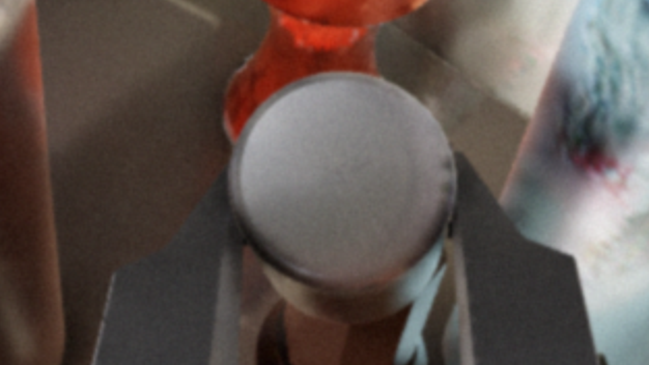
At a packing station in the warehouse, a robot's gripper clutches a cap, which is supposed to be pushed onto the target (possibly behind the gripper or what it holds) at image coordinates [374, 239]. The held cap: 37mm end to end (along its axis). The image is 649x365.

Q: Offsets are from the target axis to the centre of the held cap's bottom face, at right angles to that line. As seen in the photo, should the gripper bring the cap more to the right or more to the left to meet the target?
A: It should bring it more to the right.
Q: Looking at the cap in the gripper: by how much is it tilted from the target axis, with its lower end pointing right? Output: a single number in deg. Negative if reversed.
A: 4
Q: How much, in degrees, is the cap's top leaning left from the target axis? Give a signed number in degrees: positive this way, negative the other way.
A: 4
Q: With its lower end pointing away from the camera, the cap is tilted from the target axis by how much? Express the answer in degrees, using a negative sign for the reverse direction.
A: 22
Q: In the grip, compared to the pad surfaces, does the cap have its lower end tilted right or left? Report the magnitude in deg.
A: 1° right
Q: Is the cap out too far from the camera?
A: No
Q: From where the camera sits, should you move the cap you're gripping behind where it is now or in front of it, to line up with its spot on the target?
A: Behind
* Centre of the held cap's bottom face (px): [348, 231]
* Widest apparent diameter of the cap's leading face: 188 px
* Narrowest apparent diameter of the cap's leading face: 182 px
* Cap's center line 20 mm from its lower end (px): [342, 202]
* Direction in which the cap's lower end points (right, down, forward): [0.10, 0.31, 0.95]
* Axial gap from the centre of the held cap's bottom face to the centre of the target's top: 6 mm
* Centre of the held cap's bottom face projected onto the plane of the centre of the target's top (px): [343, 250]
